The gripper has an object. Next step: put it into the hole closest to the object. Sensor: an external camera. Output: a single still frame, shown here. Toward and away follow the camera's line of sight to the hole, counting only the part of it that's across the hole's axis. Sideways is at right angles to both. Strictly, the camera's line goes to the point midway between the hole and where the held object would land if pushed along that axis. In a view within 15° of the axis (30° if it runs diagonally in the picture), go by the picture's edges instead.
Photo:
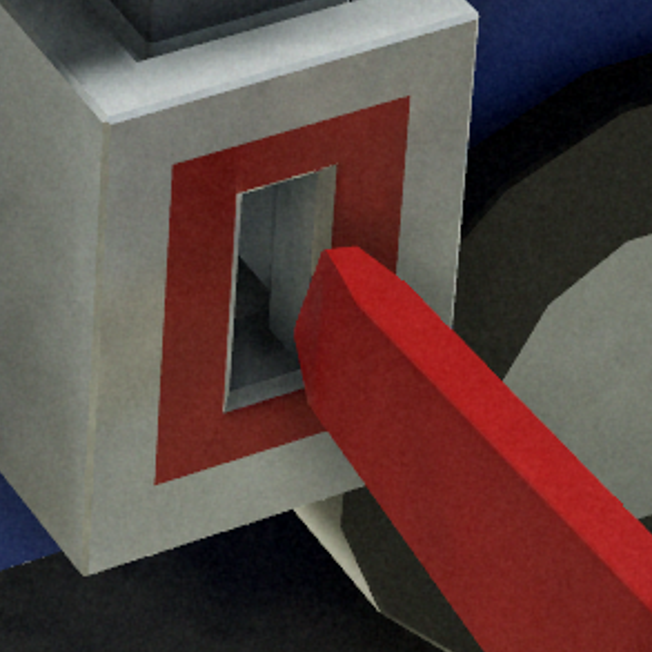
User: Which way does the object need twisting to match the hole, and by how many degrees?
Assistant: Counterclockwise, 12°

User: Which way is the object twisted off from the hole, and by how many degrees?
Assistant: Clockwise, 12°

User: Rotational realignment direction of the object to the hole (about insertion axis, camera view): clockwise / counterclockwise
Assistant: counterclockwise

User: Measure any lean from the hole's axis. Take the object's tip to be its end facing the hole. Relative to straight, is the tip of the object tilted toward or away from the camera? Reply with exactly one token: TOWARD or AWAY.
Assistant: TOWARD

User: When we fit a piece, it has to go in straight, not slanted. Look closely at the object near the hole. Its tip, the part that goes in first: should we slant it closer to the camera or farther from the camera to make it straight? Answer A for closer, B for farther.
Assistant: B

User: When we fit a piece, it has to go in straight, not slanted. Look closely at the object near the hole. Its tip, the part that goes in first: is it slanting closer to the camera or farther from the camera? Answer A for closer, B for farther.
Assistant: A

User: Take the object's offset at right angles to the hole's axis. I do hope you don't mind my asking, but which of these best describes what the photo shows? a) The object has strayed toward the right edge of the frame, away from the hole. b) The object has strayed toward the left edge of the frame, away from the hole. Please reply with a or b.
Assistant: a

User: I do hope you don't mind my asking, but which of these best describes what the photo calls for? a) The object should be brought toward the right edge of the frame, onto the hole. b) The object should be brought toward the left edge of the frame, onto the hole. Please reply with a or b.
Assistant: b

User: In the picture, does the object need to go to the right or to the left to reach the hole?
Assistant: It needs to go to the left.

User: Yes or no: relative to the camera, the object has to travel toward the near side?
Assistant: No

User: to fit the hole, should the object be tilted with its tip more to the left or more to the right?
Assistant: left
